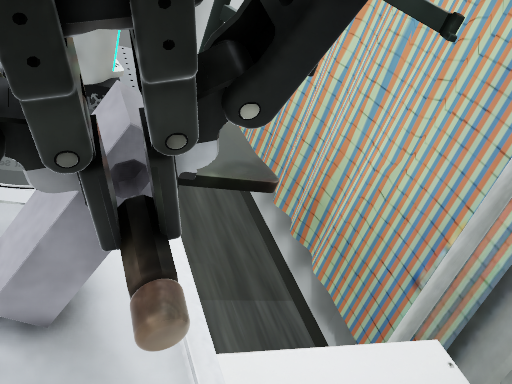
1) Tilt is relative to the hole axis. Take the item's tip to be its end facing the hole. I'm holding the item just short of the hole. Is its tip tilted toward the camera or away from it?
Toward the camera.
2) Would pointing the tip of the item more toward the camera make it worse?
Yes
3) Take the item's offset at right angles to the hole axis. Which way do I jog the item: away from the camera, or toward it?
away
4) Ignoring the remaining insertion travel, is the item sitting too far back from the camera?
No.
